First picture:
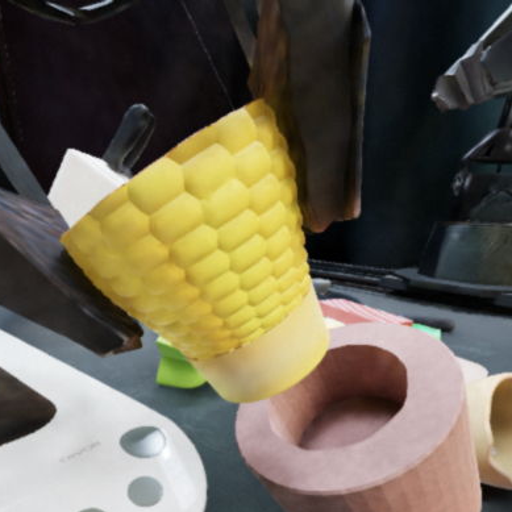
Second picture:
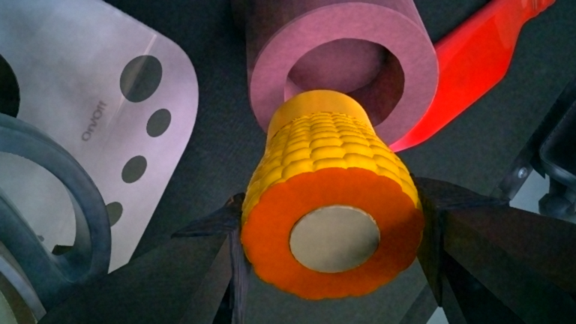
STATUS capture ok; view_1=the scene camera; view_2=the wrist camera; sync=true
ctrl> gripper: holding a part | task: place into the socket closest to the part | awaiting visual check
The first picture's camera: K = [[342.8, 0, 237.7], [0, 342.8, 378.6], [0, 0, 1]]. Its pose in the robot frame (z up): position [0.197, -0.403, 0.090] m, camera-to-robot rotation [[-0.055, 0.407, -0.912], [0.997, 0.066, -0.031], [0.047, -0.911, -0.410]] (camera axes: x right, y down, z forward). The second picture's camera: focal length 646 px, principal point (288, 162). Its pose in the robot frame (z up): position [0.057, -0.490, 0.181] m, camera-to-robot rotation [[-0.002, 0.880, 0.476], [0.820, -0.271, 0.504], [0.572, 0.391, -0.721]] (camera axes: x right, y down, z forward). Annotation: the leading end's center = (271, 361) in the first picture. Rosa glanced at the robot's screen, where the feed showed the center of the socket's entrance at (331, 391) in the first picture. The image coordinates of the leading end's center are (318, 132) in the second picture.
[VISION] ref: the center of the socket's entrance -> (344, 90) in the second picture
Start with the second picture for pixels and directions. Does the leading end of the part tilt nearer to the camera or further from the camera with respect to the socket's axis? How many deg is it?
6° further
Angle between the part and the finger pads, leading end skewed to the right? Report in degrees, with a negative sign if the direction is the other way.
0
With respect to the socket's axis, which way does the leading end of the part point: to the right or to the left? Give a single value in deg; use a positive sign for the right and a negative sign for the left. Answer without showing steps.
1
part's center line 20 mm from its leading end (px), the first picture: (222, 278)
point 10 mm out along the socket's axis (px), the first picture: (317, 360)
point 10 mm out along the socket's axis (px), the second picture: (349, 112)
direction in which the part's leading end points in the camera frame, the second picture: [-0.04, -0.60, 0.80]
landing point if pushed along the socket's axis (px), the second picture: (312, 95)
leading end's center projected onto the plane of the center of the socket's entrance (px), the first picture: (299, 409)
